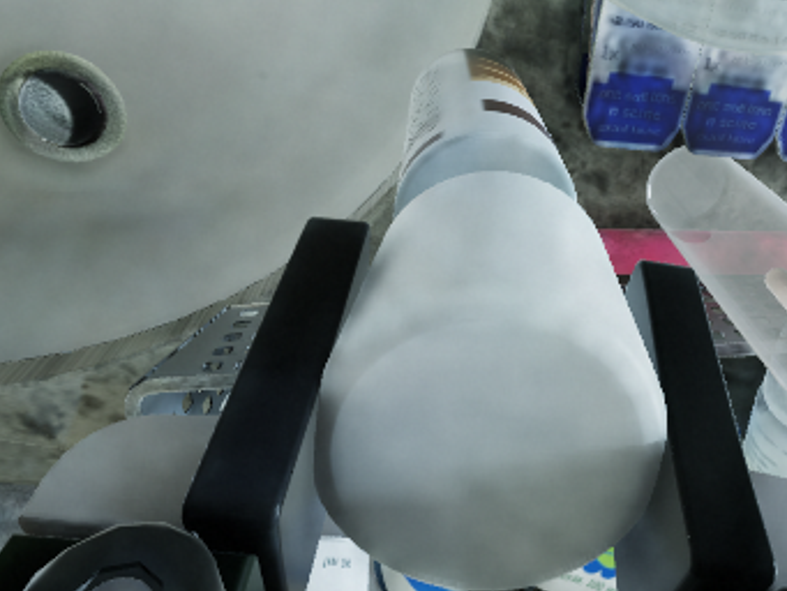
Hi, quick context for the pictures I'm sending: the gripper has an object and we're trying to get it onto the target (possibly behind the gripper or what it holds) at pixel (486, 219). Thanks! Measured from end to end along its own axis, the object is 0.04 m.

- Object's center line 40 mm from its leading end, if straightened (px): (521, 498)
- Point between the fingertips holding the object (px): (493, 291)
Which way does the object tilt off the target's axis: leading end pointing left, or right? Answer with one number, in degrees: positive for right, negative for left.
4
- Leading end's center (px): (491, 281)
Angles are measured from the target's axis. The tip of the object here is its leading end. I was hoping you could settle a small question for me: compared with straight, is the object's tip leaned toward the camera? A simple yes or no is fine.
No
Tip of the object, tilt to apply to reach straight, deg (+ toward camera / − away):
7°
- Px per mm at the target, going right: 5.3
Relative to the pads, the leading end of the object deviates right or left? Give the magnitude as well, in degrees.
Right, 1°
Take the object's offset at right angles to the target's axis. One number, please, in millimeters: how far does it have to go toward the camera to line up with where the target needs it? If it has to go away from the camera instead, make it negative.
-2 mm
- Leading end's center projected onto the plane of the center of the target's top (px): (481, 209)
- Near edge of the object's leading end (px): (476, 169)
